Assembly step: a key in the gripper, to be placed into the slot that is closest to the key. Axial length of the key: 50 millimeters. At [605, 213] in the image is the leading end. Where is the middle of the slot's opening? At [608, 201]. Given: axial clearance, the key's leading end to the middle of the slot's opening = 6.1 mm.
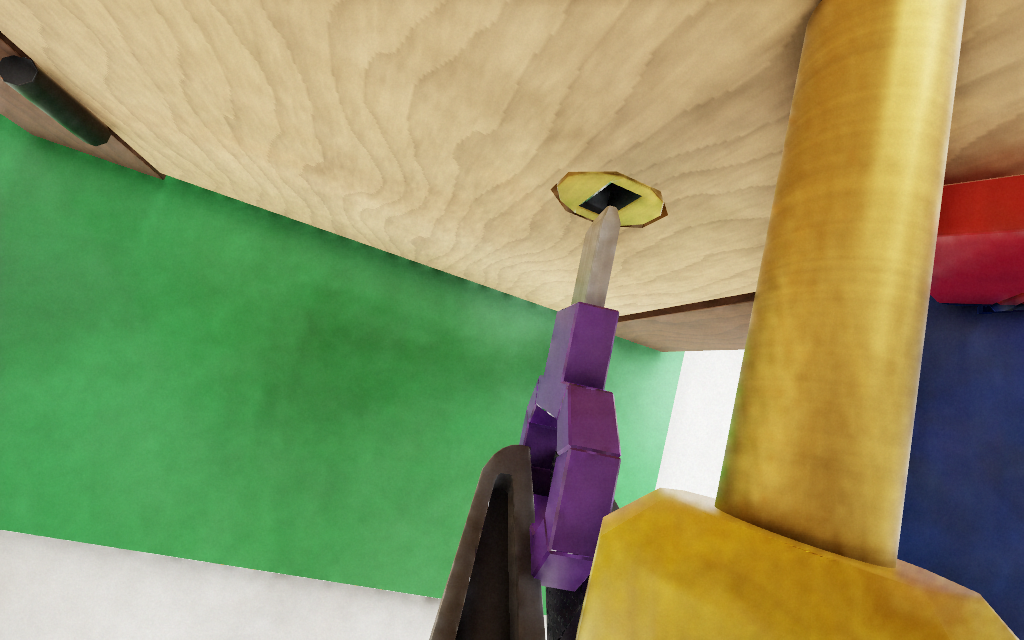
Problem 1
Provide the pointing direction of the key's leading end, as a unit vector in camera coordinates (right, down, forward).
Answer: [0.21, -0.97, 0.09]
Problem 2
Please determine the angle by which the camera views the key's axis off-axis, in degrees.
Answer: 70°
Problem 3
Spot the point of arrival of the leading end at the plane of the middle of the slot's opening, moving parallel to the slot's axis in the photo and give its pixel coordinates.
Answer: [614, 177]
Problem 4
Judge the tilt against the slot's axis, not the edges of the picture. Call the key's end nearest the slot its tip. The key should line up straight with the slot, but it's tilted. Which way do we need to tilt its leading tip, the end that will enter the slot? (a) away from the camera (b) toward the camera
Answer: a
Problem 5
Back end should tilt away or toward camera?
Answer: toward
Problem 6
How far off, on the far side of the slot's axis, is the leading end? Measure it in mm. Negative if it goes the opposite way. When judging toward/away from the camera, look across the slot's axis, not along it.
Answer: -8.4
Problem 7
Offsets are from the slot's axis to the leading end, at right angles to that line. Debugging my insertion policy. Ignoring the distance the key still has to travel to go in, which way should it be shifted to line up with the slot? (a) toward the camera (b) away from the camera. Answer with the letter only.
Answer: b
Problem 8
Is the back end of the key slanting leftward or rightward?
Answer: It slants rightward.
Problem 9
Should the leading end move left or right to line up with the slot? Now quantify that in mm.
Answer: Left, 0.1 mm
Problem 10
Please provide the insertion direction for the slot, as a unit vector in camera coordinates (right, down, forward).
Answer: [0.28, -0.95, 0.15]
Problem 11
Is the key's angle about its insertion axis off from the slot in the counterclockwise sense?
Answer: Yes.
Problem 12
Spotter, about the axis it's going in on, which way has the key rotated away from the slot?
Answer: Counterclockwise
